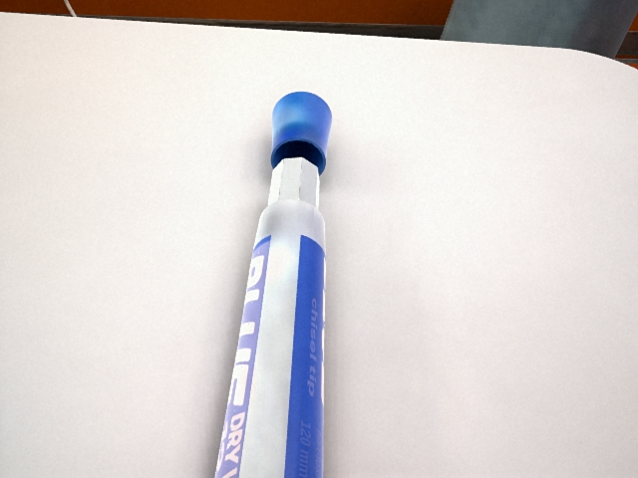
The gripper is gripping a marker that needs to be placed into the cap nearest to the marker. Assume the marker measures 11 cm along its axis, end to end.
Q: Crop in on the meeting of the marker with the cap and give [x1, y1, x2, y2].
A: [210, 110, 440, 340]
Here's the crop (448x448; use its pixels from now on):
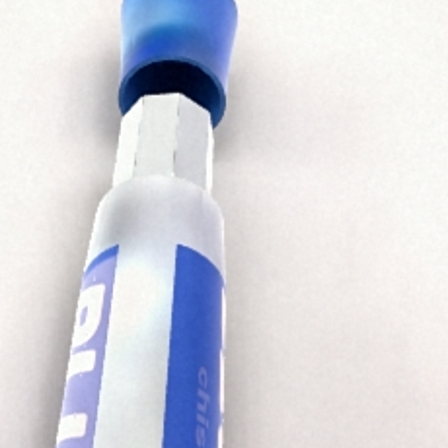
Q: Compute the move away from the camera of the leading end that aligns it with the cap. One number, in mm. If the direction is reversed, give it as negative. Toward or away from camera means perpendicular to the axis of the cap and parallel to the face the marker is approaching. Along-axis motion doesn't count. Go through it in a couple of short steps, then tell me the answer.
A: Leading end at (168, 129), cap at (171, 101)
Gap along the axis ≈ 8.9 mm
Pushed straight in, it lands at (171, 92)
Its miss has a component of 8.8 px towards the camera
Scale that way ≈ 5.66 px/mm
Offset = 8.8 / 5.66 = 1.6 mm
So: +1.6
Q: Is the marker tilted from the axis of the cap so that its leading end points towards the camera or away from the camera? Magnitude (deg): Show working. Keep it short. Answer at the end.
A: Leading end at (168, 129)
50 mm back along its center line: (140, 425)
If it were straight, that would be at (141, 419)
The difference has a component of 5.1 px away from the camera
At about 5.82 px/mm, that's 5.1 / 5.82 = 0.9 mm
Its rear end leans asin(0.9 / 50) = 1° that way, so its leading end points towards the camera
So: Towards, 1°
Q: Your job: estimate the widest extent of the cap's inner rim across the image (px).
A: 98 px
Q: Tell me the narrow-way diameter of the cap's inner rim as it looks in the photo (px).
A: 79 px
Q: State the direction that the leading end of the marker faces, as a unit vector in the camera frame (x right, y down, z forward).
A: [0.03, -0.70, 0.71]
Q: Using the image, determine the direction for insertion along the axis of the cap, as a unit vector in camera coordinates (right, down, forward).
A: [0.03, -0.69, 0.72]
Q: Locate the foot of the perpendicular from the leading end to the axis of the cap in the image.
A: (168, 138)
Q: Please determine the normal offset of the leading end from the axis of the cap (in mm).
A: 1.6 mm
